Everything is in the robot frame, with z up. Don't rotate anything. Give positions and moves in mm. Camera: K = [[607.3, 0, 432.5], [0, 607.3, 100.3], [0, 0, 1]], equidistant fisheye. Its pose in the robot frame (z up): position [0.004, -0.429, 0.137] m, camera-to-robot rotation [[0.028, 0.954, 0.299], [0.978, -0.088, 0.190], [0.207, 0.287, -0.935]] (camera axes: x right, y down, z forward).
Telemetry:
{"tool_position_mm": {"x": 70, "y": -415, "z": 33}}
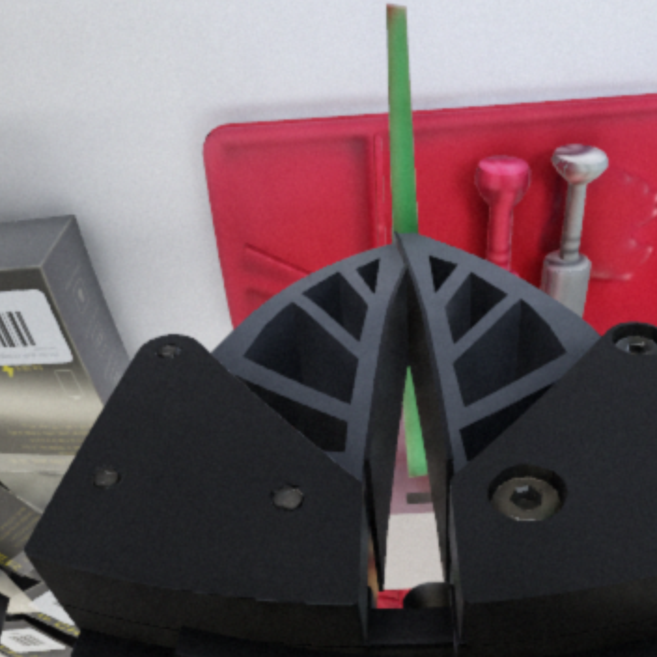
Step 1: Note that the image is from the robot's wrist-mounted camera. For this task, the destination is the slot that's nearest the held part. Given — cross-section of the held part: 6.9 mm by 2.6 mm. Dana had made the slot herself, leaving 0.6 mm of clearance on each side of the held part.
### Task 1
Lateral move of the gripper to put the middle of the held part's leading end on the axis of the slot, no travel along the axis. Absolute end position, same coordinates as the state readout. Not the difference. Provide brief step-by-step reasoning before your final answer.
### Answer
Now at {"x": 70, "y": -415, "z": 33}
Move by {"x": 0, "y": -1, "z": 6}
x: 70 + 0 = 70
y: -415 - 1 = -416
z: 33 + 6 = 39
Answer: {"x": 70, "y": -416, "z": 39}
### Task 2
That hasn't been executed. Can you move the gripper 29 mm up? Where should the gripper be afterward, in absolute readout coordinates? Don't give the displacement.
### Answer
{"x": 70, "y": -415, "z": 62}
